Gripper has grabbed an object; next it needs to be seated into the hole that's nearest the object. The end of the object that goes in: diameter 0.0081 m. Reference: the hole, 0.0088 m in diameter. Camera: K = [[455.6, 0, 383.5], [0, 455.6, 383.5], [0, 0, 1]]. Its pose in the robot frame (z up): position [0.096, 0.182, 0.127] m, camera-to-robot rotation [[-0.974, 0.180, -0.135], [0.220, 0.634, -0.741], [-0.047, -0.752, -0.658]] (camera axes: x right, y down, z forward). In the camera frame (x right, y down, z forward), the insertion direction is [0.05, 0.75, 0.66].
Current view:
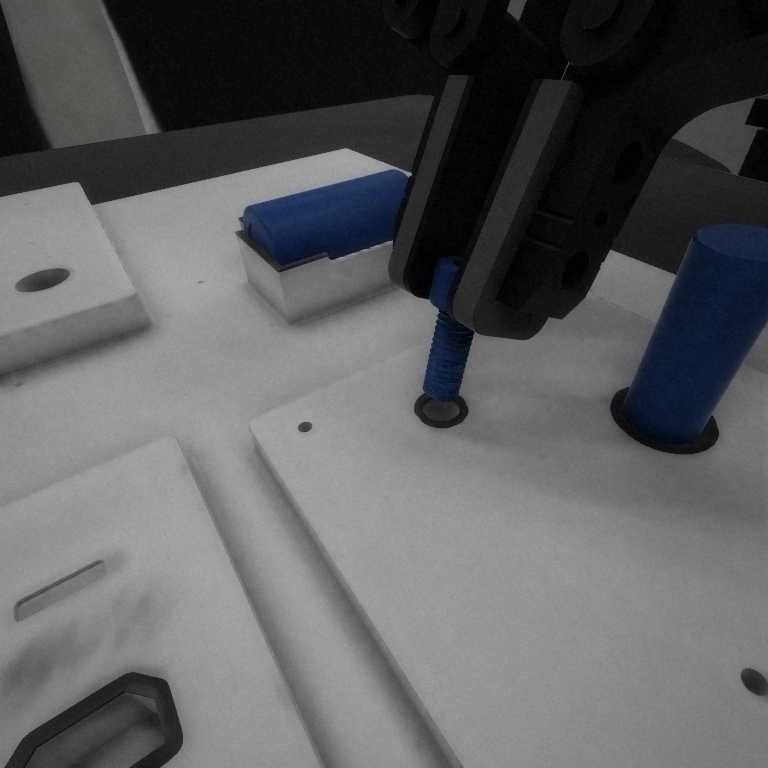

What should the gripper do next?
Tilt the object's rear end 8.6° left and 12.0° closer to the camera, pivoting on its bottom. Move the object 2.8 mm farther from the camera. Then slide it straight in.

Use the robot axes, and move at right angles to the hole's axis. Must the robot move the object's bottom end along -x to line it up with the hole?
Yes

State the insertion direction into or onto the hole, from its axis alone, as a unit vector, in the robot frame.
[0.00, 0.00, -1.00]

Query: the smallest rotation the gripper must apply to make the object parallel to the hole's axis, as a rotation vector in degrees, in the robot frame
[-8, 12, 0]

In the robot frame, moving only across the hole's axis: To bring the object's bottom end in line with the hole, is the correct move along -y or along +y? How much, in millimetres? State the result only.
-y, 2.5 mm

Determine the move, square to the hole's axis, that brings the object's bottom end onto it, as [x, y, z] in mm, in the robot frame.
[-1.3, -2.5, 0.0]

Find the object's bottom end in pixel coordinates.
(440, 392)

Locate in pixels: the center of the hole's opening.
(441, 407)

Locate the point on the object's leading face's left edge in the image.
(421, 388)

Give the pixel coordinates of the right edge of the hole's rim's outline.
(460, 408)

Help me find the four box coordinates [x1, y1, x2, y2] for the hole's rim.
[422, 395, 459, 421]

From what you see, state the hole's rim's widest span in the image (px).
38 px

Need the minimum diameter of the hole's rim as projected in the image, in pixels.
26 px

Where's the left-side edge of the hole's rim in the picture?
(422, 406)

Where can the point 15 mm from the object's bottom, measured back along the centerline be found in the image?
(454, 330)

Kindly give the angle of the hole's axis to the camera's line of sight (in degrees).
45.8°

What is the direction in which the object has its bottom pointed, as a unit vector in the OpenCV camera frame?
[-0.13, 0.86, 0.50]

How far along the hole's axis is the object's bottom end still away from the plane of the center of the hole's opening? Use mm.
7.5 mm

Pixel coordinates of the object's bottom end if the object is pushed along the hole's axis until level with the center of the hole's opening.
(439, 416)

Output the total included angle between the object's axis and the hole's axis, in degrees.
14.7°

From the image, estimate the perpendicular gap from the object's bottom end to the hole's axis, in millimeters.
2.8 mm
